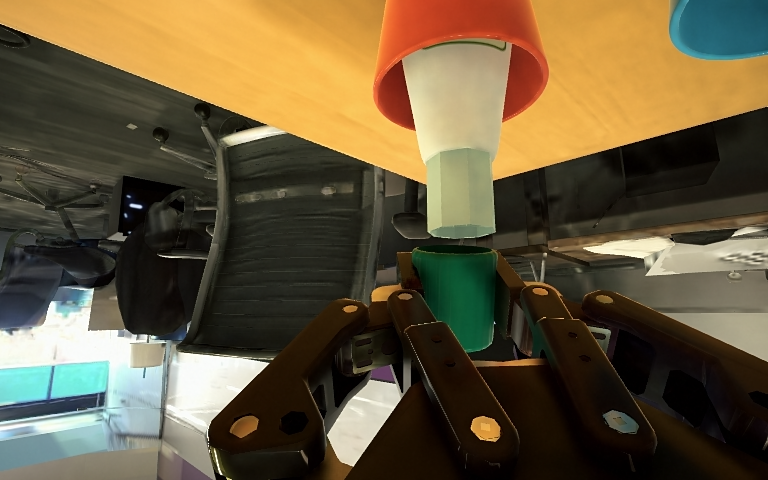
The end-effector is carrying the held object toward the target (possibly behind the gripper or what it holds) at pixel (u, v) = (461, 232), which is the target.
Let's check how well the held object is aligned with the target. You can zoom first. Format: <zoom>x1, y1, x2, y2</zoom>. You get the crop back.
<zoom>390, 200, 550, 360</zoom>
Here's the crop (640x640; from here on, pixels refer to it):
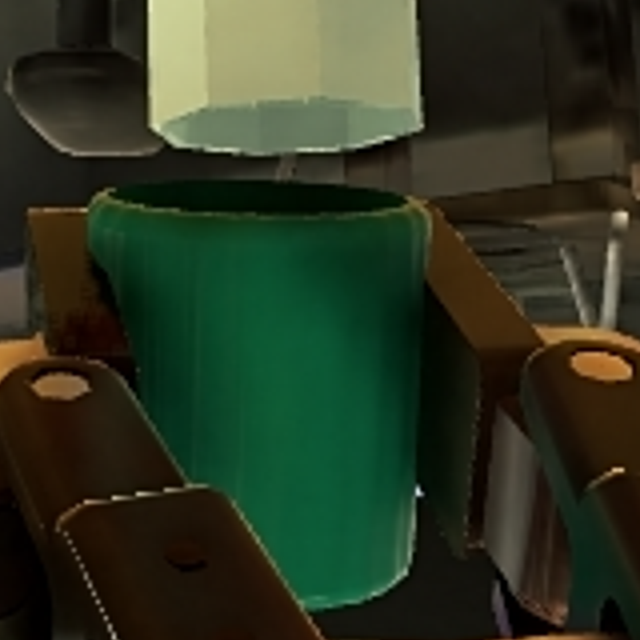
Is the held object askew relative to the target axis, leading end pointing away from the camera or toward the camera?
Toward
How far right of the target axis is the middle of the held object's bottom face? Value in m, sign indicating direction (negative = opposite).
-0.003
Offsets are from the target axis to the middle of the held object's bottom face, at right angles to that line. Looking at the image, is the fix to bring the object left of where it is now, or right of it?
The fix is to bring it right.
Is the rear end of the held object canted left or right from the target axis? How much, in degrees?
Left, 3.4 degrees
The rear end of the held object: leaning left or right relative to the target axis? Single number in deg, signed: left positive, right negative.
3.4
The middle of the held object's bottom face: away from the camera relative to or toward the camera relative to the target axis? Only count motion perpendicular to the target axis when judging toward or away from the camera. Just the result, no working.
Toward
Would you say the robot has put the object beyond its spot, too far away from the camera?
No
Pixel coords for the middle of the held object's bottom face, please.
(255, 195)
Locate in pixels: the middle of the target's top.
(286, 129)
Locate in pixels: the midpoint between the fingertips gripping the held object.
(221, 285)
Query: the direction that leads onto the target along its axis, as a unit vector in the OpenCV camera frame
[0.00, -0.98, 0.19]
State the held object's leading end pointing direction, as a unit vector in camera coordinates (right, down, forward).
[0.00, -1.00, -0.10]
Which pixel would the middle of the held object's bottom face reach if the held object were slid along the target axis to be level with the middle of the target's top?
(252, 118)
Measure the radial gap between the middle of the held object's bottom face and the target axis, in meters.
0.007 m
